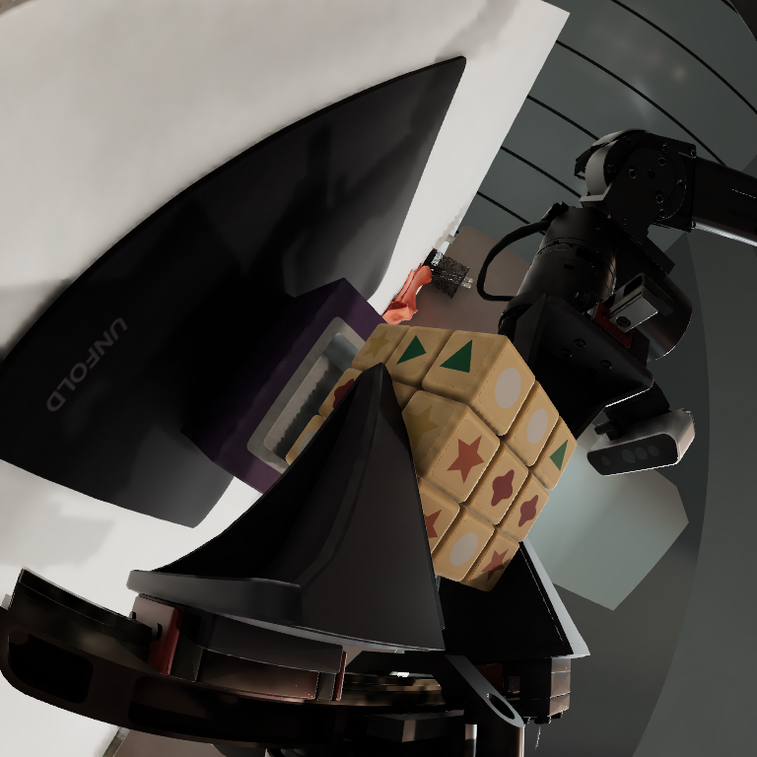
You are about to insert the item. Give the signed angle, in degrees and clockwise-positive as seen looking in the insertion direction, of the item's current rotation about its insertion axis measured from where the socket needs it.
-3°
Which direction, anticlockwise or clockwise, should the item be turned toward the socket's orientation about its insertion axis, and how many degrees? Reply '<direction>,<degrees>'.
clockwise,3
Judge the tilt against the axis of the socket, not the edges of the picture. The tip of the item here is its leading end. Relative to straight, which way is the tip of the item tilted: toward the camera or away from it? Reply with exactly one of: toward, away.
away
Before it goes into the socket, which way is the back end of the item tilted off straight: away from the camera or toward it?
The back end is tilted 2° toward the camera.
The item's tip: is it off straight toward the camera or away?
Away, by 2°.
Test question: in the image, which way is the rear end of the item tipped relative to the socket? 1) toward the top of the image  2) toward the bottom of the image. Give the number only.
2
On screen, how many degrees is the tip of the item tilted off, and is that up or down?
10°, up
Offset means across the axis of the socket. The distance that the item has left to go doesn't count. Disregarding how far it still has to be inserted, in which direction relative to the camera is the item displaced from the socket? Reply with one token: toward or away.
toward
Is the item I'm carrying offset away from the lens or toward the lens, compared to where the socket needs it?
It's offset toward the lens.
